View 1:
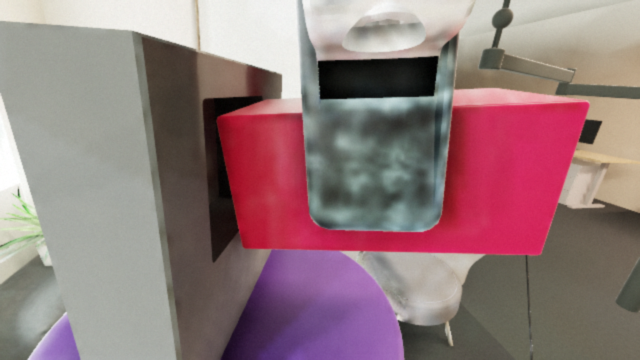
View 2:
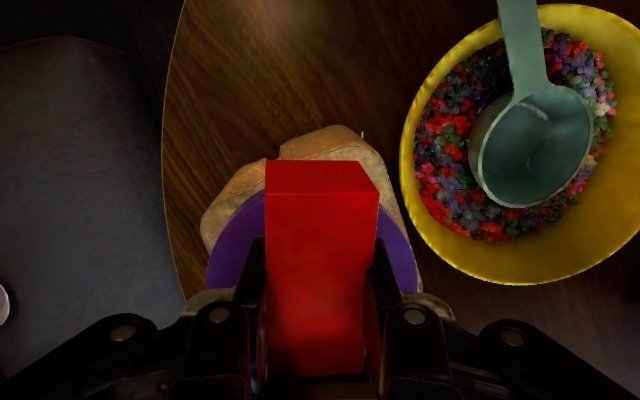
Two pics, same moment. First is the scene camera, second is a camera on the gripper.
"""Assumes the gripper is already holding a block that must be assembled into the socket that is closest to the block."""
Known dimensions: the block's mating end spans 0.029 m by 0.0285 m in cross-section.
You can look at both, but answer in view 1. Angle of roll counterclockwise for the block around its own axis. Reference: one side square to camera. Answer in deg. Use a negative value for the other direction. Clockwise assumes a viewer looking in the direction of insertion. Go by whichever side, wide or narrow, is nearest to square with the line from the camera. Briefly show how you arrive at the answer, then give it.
Across its leading end, its midline runs from (244, 105) to (262, 216)
Square to the camera, that would run from (252, 106) to (256, 223)
So it's rolled about 19° counterclockwise
Answer: +19
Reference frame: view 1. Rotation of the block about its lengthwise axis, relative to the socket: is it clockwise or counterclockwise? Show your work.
Across its leading end, its midline runs from (244, 105) to (262, 216)
Matched to the socket, that would run from (246, 105) to (261, 218)
So it's rolled about 4° counterclockwise
Answer: counterclockwise
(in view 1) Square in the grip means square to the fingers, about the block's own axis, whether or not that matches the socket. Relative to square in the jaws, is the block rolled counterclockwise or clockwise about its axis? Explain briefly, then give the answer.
Across its leading end, its midline runs from (244, 105) to (262, 216)
Square in the fingers, that would run from (247, 105) to (260, 218)
So it's rolled about 6° counterclockwise
Answer: counterclockwise
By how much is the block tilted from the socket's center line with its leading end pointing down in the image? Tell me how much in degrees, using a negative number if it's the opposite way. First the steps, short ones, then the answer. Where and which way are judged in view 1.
Leading end at (254, 165)
50 mm back along its center line: (471, 162)
If it were straight, that would be at (463, 187)
The difference has a component of 25.2 px up in the image
At about 4.4 px/mm, that's 25.2 / 4.4 = 5.7 mm
Its rear end leans asin(5.7 / 50) = 7° that way, so its leading end points down in the image
Answer: +7
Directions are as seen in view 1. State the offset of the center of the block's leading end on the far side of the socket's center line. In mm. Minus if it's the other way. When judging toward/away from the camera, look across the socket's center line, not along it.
+1.9
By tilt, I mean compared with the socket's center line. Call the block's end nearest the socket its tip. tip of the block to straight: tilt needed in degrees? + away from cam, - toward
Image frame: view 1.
-4°
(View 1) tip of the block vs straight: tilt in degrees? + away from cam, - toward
+4°
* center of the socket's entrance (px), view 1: (241, 166)
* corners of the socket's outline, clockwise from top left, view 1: (202, 98), (262, 95), (261, 201), (212, 264)
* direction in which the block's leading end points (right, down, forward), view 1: [-0.99, 0.01, 0.13]
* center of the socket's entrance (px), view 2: (317, 351)
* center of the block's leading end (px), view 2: (311, 344)
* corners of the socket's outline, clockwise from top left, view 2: (271, 325), (359, 324), (373, 382), (263, 384)
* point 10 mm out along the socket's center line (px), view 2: (317, 324)
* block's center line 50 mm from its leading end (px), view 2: (317, 204)
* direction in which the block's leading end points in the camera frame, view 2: [-0.04, 0.93, 0.37]
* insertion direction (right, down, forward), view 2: [-0.01, 0.97, 0.25]
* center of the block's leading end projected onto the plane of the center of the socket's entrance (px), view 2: (311, 351)
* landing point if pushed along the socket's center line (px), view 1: (244, 164)
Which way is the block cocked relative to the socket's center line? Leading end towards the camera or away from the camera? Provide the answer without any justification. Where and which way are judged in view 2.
away
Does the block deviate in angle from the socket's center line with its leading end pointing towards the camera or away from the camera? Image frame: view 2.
away
